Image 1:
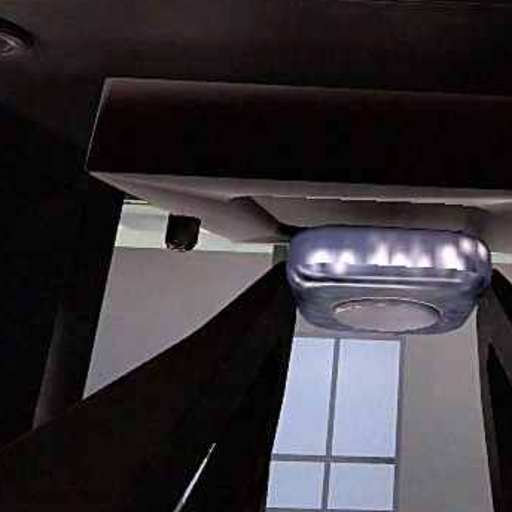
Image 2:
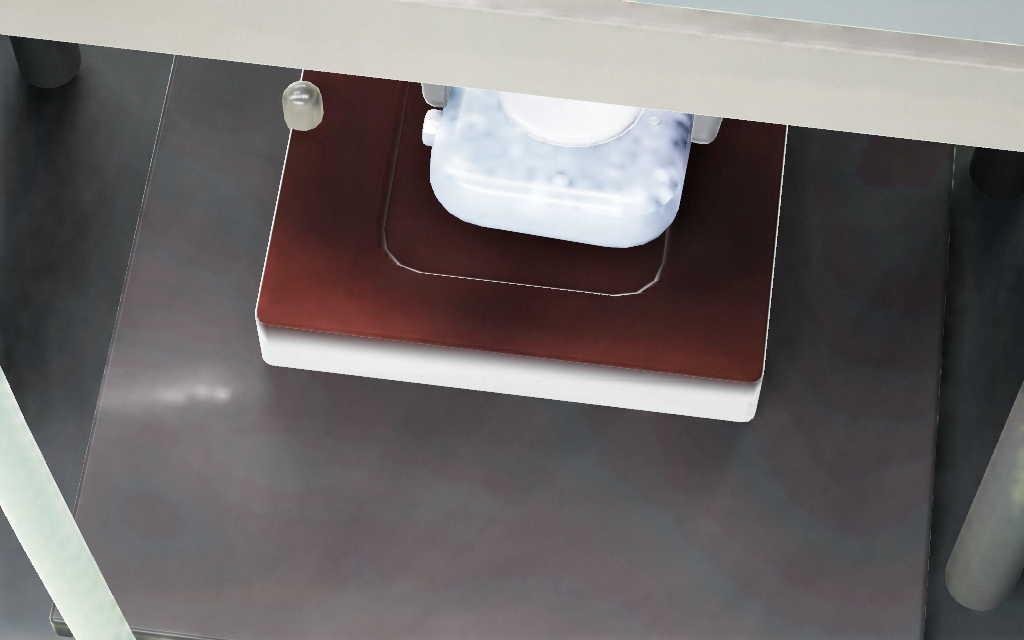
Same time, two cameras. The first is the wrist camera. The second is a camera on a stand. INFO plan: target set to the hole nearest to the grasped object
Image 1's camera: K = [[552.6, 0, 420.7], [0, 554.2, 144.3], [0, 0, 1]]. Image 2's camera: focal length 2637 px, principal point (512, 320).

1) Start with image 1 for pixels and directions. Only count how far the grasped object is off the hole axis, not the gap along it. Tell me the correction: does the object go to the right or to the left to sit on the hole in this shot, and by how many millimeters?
To the left, 5.2 millimeters
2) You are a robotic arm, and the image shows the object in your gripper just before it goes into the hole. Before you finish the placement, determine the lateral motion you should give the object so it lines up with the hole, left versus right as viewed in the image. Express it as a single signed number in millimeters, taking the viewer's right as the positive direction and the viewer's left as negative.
-5.2 mm
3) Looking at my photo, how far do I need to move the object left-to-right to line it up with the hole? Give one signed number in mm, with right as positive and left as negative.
-5.2 mm
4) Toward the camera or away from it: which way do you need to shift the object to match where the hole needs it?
Toward
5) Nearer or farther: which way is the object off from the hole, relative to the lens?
Farther
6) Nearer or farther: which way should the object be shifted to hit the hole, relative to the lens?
Nearer
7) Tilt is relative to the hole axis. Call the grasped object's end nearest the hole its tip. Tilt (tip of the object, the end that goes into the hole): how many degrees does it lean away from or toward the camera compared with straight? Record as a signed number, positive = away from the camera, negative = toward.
14°
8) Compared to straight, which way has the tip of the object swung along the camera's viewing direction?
Away from the camera
